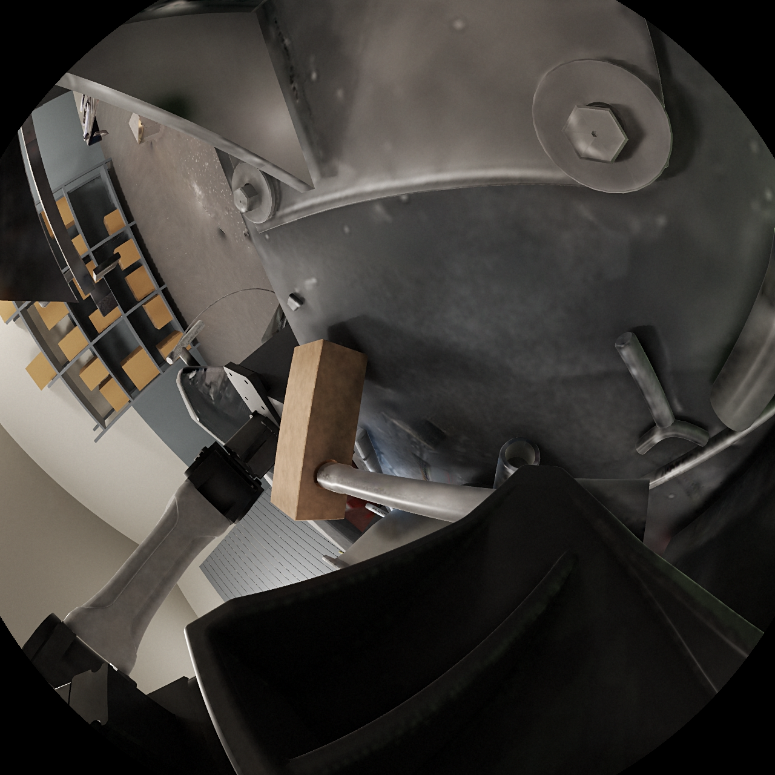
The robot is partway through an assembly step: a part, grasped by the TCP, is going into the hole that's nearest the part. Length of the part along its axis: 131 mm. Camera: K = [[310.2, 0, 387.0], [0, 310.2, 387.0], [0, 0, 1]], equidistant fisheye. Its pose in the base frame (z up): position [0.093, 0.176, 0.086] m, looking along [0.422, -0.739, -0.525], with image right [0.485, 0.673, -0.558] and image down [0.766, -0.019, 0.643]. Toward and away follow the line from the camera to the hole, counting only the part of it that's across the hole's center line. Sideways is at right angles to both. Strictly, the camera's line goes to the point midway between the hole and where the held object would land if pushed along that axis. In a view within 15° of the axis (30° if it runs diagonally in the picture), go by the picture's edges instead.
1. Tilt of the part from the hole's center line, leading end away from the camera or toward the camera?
Away

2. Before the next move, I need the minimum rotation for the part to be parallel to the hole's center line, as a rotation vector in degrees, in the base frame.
[2, 0, -4]

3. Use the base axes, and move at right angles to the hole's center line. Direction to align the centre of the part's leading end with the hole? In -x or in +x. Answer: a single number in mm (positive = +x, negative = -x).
0.0

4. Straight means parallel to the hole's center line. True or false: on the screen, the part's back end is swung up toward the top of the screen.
True

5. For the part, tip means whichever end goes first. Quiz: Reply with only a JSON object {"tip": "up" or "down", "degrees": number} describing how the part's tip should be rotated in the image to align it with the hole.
{"tip": "up", "degrees": 4}

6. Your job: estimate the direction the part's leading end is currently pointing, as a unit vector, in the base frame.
[0.07, -1.00, 0.04]

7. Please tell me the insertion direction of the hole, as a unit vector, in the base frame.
[0.00, -1.00, 0.00]
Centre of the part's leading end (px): [329, 475]
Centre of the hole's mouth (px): [327, 473]
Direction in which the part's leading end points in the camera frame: [-0.66, 0.10, 0.74]
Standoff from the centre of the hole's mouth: 2.1 mm
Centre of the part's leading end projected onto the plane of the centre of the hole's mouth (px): [327, 474]
